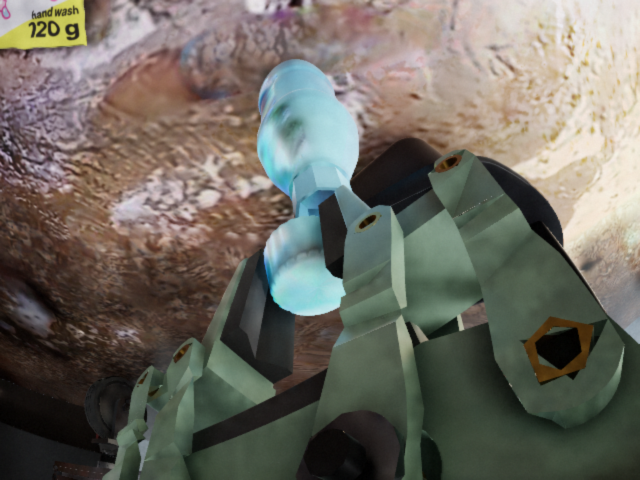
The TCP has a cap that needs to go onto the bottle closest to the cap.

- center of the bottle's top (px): [325, 212]
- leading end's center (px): [305, 250]
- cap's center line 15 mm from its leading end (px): [314, 277]
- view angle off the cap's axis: 40°
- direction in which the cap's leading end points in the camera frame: [-0.23, -0.59, 0.77]
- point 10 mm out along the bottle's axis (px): [329, 228]
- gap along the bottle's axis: 18.5 mm
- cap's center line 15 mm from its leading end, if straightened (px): [310, 281]
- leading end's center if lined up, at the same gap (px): [332, 243]
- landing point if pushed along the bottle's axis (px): [301, 218]

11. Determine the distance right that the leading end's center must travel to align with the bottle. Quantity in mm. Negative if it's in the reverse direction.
10.4

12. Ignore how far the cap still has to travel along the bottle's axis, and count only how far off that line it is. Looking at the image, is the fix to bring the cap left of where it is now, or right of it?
The fix is to bring it right.

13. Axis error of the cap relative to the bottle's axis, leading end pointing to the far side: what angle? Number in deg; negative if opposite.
6

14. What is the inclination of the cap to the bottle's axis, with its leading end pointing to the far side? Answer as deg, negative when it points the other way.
6
